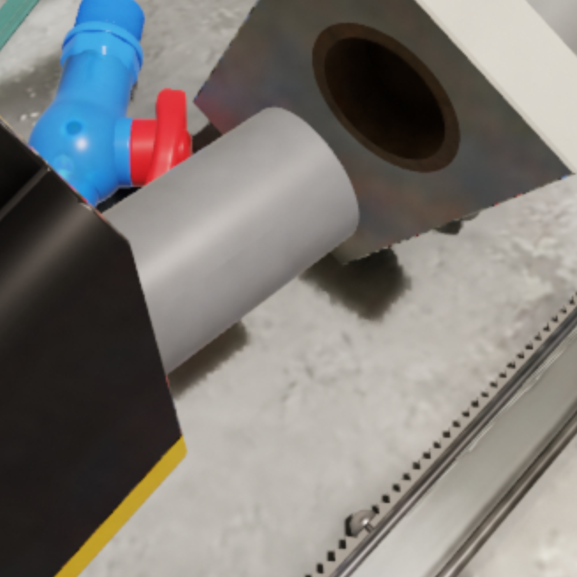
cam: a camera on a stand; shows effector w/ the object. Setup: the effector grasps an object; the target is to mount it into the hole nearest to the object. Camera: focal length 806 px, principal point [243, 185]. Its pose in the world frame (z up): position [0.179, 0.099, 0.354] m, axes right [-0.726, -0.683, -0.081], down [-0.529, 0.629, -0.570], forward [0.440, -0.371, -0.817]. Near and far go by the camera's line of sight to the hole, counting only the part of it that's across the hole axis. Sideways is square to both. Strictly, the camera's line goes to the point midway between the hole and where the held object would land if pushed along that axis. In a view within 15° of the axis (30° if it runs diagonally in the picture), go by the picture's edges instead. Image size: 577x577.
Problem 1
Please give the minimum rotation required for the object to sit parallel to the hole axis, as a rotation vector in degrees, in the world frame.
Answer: [-3, 0, 7]
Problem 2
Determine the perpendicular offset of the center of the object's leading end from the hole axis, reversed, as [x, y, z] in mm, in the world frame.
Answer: [-0.4, 0.0, 0.9]
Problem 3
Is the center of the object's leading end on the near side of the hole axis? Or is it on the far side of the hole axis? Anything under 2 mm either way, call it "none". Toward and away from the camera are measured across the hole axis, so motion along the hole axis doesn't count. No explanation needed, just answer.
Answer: none
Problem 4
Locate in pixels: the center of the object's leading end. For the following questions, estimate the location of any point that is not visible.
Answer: [306, 173]
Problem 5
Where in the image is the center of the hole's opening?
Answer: [381, 100]
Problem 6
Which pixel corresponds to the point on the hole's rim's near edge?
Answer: [414, 69]
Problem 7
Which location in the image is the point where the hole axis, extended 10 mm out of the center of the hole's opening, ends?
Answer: [348, 133]
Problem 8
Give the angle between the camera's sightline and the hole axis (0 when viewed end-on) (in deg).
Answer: 57 degrees
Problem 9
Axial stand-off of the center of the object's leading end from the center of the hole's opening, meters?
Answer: 0.0213 m
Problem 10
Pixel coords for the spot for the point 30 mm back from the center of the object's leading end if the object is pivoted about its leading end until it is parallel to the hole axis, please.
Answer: [187, 286]
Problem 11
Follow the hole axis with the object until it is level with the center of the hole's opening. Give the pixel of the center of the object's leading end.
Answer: [379, 103]
